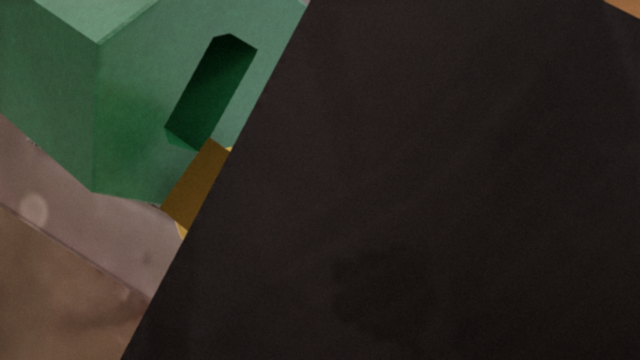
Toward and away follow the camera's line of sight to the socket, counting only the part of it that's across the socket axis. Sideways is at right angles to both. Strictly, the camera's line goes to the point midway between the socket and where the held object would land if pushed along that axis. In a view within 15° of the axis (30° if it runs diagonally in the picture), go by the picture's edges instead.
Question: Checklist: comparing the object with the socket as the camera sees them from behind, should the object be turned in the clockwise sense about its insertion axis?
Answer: No
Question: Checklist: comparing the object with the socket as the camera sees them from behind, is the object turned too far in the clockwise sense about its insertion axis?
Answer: Yes
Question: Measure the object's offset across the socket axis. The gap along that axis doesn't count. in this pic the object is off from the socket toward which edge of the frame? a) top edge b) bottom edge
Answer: b
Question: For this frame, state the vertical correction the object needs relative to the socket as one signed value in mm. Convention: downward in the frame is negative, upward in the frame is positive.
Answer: +20.6 mm
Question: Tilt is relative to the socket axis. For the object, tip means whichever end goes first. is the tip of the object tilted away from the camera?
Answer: yes
